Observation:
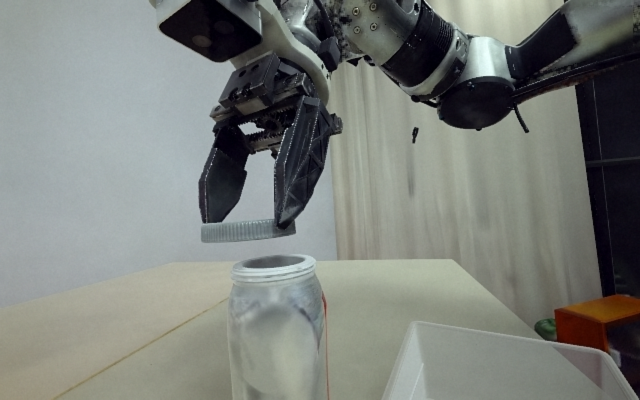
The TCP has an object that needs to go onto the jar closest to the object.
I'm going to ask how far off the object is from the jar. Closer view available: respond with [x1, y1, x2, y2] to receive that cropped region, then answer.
[140, 120, 350, 330]
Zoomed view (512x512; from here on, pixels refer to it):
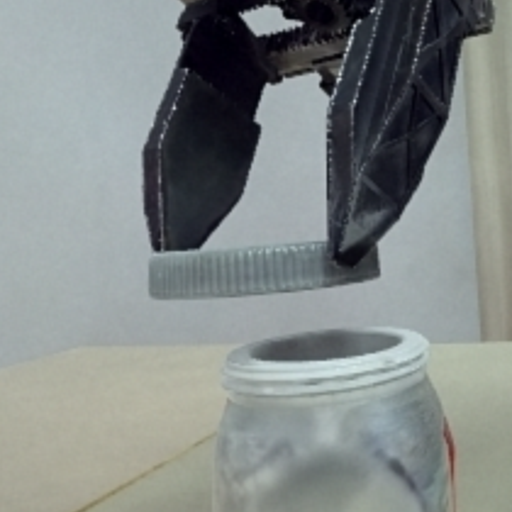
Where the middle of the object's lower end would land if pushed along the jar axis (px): (273, 345)
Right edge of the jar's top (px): (424, 333)
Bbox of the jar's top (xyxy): [224, 326, 426, 366]
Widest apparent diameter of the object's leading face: 233 px
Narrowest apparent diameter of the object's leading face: 14 px
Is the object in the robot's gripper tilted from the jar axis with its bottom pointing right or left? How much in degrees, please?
0 degrees
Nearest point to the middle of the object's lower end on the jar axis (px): (324, 284)
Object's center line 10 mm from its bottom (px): (267, 242)
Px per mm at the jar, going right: 4.5
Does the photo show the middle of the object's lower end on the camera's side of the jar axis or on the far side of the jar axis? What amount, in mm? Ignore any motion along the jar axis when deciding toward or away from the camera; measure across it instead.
Hard to tell from this view: somewhere between 2.0 mm to the camera's side and 11.0 mm to the far side. I'd look again from closer, or from another side.
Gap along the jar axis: 13.3 mm
